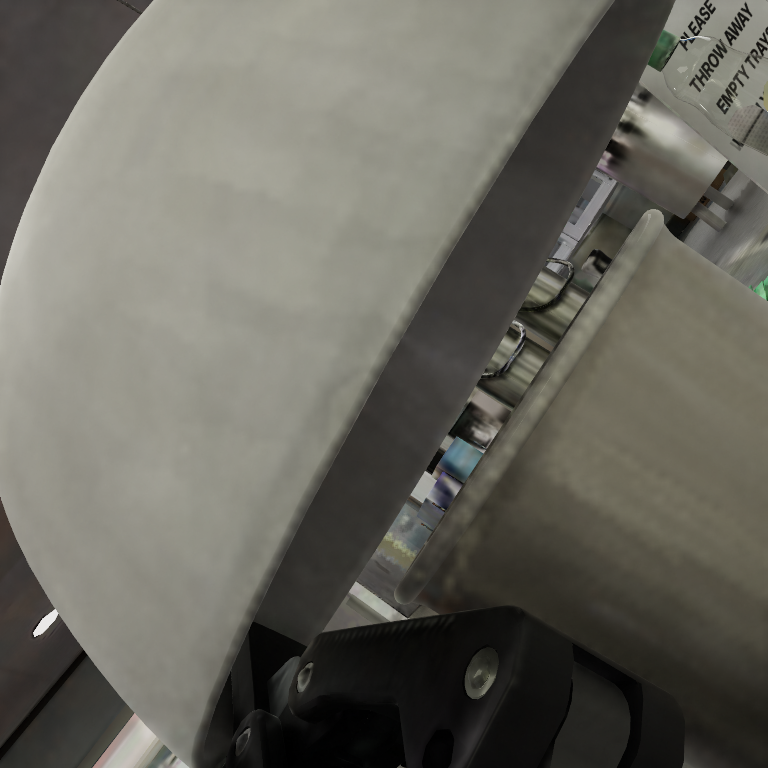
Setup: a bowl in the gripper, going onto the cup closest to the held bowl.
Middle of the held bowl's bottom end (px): (461, 372)
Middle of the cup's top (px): (516, 405)
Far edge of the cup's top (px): (515, 405)
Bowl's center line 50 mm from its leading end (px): (260, 257)
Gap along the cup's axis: 0.0132 m
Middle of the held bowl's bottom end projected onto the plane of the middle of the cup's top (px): (515, 407)
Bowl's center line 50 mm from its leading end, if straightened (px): (267, 247)

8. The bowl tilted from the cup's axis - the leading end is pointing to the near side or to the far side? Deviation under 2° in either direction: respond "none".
none

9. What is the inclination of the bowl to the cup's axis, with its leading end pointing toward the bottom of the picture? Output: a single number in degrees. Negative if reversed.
-3
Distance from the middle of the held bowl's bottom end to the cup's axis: 0.0008 m
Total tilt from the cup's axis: 3°
